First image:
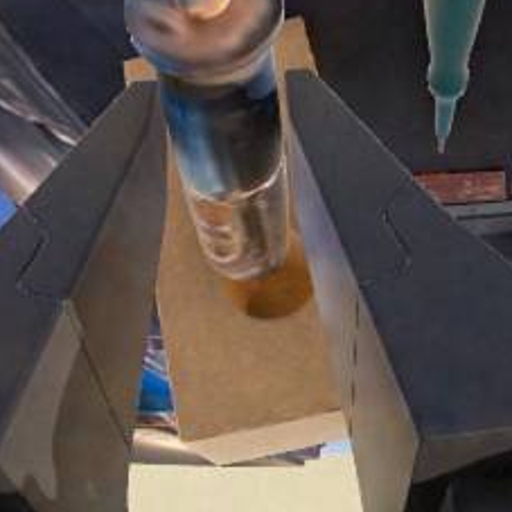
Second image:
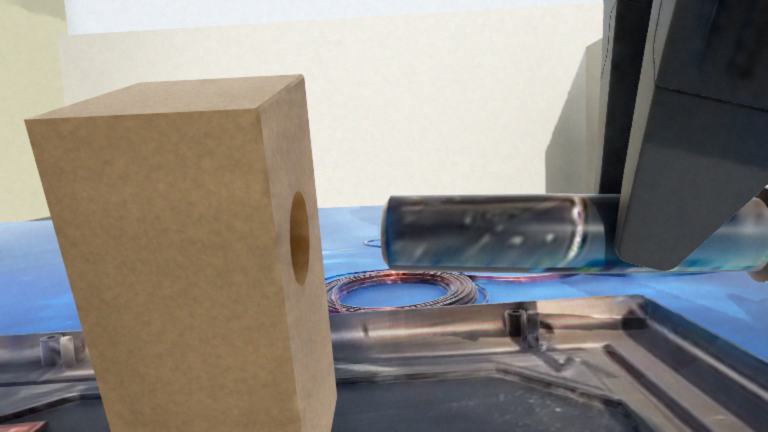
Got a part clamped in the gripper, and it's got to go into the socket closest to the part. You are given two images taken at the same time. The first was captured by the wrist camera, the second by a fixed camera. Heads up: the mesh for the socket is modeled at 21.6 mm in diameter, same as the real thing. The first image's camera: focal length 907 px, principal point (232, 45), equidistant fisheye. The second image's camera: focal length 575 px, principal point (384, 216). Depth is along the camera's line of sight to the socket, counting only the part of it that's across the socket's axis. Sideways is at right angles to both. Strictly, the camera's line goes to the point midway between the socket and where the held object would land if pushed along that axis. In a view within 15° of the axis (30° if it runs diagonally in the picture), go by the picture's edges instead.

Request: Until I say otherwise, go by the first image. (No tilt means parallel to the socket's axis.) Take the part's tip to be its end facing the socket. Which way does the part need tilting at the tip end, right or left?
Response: Right

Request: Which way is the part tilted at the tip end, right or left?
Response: Left

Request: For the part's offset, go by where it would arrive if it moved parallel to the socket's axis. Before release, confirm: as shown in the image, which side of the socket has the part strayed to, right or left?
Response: Left

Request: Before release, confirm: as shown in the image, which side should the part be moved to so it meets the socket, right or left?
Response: Right
